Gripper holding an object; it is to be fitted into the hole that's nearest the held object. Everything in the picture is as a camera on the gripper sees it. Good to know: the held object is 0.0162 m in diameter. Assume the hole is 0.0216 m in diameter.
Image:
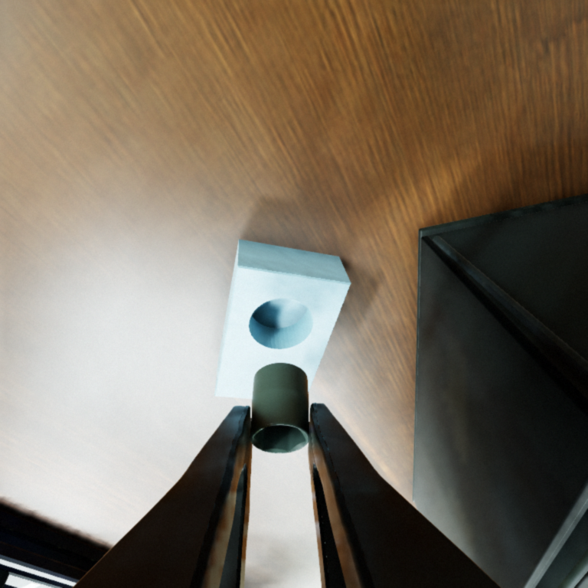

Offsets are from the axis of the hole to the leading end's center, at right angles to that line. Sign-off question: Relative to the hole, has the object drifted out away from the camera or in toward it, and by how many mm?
Out away from the camera, 6.0 mm

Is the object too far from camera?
Yes

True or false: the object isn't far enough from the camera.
False

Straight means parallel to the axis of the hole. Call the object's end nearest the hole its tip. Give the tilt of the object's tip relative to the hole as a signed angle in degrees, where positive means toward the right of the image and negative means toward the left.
+5.3°

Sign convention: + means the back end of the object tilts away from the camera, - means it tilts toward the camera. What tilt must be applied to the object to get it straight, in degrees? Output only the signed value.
-4.9

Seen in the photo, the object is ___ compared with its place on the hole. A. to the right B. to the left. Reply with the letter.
B

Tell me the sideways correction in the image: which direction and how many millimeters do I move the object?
Right, 2.1 mm

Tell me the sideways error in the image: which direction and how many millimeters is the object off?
Left, 2.1 mm
